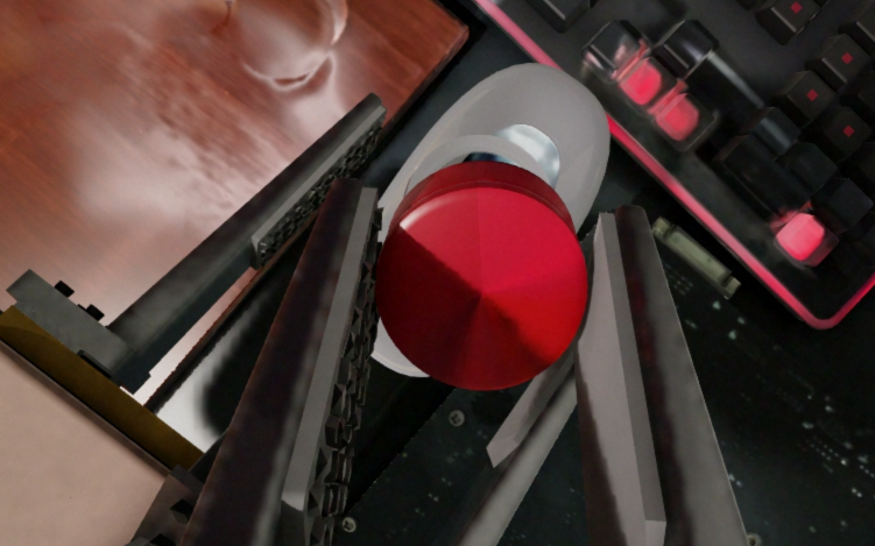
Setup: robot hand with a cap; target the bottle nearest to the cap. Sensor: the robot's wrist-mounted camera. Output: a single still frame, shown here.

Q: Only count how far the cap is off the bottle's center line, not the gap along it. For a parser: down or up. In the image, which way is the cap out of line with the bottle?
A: down
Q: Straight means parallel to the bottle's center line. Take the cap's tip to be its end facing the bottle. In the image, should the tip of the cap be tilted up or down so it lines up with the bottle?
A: down
